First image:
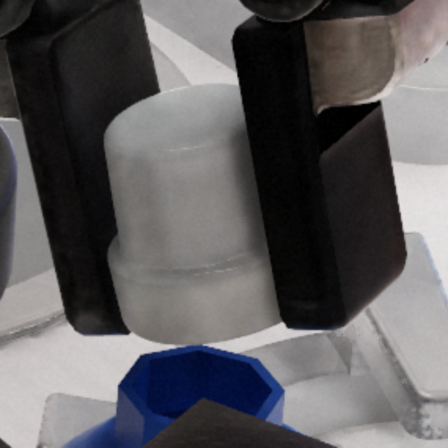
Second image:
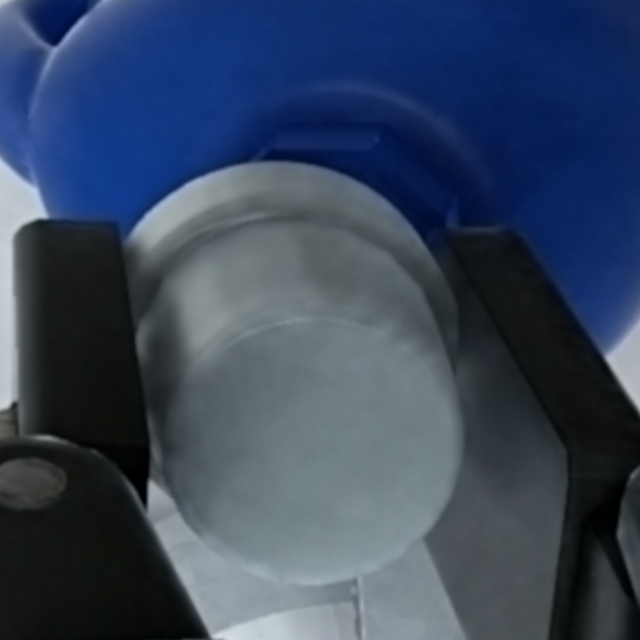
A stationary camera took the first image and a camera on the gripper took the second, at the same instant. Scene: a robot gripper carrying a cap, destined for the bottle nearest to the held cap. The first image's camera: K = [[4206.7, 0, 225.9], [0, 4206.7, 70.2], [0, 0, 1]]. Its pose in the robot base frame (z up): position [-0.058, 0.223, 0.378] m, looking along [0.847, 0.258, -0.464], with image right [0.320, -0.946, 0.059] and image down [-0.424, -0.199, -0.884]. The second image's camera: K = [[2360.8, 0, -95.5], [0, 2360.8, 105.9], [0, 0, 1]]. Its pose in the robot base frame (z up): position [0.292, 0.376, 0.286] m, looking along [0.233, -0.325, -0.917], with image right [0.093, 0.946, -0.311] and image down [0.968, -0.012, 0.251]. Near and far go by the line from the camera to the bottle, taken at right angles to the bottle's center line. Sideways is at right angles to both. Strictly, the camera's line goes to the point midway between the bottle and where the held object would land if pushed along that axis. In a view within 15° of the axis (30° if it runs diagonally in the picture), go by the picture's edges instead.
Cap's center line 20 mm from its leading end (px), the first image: (190, 144)
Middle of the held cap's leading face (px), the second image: (269, 326)
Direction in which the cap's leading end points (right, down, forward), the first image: [0.21, 0.90, 0.37]
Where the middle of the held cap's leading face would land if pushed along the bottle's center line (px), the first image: (219, 389)
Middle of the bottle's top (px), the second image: (325, 265)
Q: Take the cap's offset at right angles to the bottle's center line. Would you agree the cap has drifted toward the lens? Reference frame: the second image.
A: No
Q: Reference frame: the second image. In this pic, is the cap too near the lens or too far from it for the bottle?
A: Too far
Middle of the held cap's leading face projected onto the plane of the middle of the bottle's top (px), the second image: (297, 270)
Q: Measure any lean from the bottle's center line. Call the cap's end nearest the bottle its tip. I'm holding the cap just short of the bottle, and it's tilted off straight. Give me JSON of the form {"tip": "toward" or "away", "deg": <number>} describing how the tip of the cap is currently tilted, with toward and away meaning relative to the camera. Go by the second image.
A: {"tip": "away", "deg": 8}
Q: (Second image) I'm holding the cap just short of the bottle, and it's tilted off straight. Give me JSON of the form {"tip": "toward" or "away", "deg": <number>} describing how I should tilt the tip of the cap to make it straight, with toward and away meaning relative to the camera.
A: {"tip": "toward", "deg": 8}
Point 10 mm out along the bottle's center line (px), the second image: (305, 307)
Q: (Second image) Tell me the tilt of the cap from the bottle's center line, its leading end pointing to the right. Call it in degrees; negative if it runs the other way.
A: -14
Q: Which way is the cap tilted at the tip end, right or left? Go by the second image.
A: Left
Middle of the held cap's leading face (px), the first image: (226, 296)
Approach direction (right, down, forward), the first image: [-0.06, 0.88, 0.46]
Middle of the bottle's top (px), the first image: (201, 387)
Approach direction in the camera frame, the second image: [0.31, -0.25, 0.92]
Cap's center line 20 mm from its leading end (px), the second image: (305, 427)
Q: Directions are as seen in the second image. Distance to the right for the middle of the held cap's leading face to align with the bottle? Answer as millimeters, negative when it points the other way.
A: 2
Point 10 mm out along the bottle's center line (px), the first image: (206, 315)
